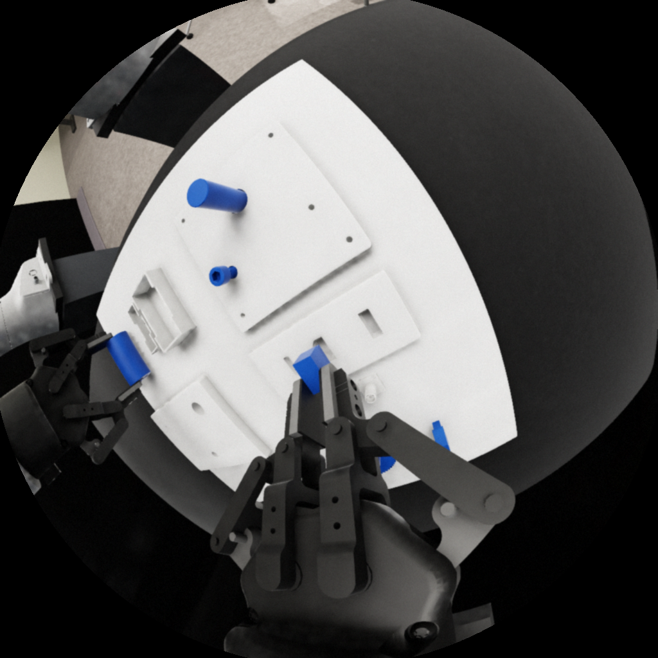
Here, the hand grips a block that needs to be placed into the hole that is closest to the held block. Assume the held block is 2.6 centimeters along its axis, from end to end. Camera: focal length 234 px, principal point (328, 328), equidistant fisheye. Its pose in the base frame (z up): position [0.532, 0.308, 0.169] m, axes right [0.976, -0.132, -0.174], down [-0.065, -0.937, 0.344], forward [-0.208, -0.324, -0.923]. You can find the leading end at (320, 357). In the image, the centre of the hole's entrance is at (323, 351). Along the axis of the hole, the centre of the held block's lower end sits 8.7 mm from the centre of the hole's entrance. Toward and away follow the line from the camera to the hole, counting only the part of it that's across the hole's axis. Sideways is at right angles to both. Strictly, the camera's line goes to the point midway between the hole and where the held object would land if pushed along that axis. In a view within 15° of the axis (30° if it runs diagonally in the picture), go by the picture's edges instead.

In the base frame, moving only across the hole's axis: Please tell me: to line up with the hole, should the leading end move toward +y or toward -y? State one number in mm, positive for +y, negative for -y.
1

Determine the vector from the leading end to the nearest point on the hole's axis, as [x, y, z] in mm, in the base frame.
[0.0, 0.7, 0.0]

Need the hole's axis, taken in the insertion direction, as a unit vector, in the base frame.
[0.00, 0.00, -1.00]

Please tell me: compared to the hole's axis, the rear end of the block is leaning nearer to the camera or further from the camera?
Nearer

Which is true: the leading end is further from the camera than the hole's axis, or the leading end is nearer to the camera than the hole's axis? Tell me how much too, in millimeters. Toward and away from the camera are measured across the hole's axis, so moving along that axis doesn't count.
Further, 1 mm

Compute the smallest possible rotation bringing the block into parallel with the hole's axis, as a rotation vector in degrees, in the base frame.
[4, -2, 0]
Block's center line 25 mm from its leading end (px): (312, 375)
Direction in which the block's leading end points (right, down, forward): [0.15, -0.27, 0.95]
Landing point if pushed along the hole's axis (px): (323, 352)
